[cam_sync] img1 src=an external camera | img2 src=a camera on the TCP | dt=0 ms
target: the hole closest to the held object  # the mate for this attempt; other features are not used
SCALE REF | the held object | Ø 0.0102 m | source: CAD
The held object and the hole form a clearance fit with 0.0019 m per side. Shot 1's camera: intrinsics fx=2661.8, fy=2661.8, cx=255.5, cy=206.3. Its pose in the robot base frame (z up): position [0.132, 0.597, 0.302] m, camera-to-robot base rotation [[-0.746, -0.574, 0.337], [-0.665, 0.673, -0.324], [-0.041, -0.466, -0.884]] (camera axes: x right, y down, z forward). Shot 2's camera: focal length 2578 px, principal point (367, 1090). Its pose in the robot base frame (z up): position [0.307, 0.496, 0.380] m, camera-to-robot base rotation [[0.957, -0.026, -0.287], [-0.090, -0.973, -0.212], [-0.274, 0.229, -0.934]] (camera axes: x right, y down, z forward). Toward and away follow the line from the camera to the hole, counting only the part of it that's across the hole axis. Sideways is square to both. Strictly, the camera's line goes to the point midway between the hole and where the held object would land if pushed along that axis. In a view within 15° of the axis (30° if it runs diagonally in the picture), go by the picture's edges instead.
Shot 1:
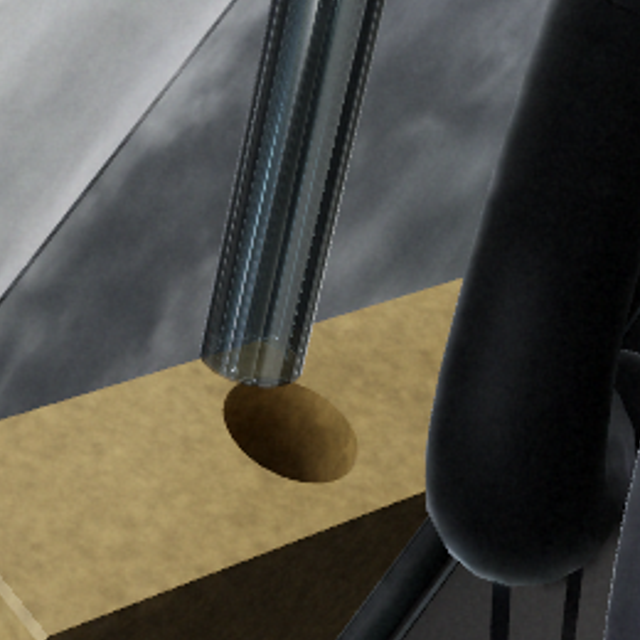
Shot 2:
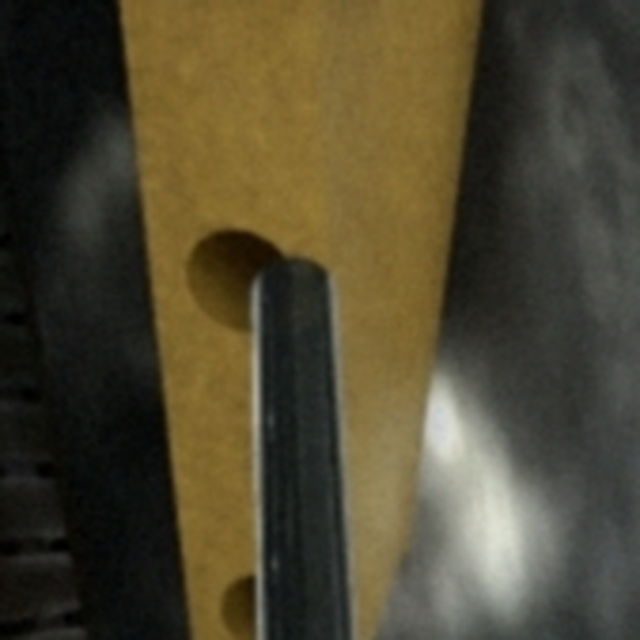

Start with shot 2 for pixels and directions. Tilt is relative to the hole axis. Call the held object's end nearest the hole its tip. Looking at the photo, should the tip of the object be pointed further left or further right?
It should be pointed further right.

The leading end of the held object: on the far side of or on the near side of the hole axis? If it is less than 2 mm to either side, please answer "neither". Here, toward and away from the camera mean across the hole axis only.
near side

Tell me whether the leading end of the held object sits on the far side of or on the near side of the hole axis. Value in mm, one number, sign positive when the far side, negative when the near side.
-3.5

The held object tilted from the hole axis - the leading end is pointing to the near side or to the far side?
far side

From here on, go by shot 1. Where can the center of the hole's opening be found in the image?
(290, 429)

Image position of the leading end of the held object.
(251, 359)

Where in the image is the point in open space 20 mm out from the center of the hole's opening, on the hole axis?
(370, 278)

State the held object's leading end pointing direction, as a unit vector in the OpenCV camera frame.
[-0.18, 0.88, 0.45]

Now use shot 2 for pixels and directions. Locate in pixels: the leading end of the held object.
(294, 294)

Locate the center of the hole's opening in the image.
(241, 281)

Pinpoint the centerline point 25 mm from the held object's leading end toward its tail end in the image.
(298, 406)

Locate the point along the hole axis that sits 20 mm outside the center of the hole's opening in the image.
(199, 370)

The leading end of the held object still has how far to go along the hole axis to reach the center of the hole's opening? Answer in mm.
2.6 mm

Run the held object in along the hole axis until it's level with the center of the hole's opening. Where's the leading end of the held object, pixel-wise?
(299, 282)

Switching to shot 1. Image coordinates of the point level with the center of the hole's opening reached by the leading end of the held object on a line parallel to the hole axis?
(241, 378)

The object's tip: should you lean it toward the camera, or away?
away

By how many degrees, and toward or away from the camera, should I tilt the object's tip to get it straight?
7 degrees, away from the camera.

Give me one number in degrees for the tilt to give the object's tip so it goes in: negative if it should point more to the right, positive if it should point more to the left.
+13°
